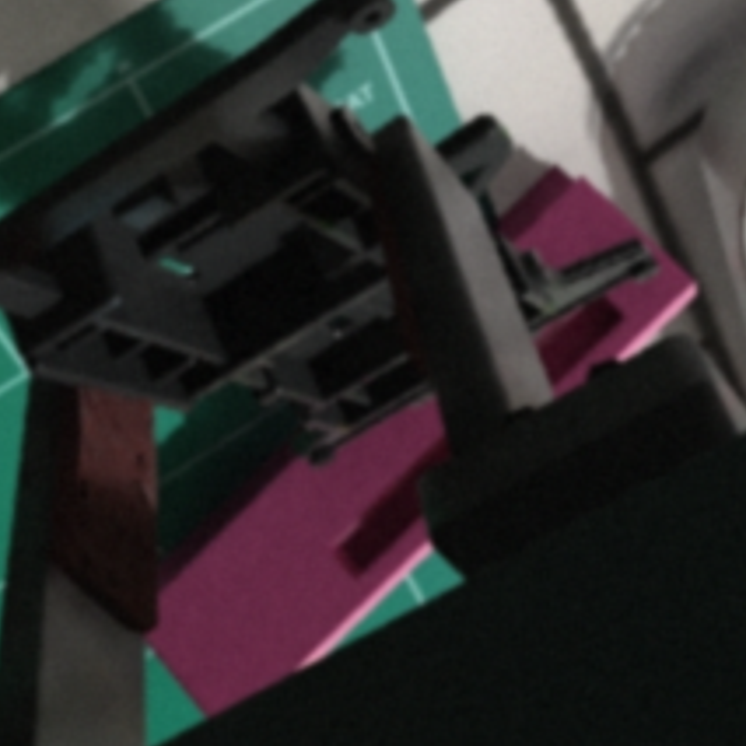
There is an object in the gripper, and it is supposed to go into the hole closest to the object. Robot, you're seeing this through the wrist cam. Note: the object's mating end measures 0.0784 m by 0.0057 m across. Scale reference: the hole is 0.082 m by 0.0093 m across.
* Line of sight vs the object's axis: 20 degrees
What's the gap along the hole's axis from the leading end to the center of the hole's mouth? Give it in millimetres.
Hard to tell from nearly end-on: about 26 to 59 mm. A side view would settle it.
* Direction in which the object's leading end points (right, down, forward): [0.43, 0.25, 0.87]
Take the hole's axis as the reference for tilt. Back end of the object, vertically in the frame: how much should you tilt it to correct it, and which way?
5°, down
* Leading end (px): x=478, y=361
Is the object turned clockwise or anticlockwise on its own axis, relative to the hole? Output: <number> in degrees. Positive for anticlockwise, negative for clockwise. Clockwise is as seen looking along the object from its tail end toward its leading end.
-15
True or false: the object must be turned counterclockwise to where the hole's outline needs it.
True
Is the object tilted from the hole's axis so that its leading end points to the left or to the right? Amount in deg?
10 degrees right
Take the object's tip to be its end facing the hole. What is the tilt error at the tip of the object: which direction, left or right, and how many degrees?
Right, 10°
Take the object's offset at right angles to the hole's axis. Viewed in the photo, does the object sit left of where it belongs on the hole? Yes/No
No
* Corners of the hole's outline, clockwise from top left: x=326, y=548, x=594, y=285, x=626, y=316, x=355, y=580
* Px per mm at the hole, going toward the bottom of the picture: 4.7
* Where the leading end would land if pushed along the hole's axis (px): x=503, y=372
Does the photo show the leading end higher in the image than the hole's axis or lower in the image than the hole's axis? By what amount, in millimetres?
13.1 mm higher
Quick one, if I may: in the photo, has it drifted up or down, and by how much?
Up, 13.1 mm
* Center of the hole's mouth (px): x=474, y=433
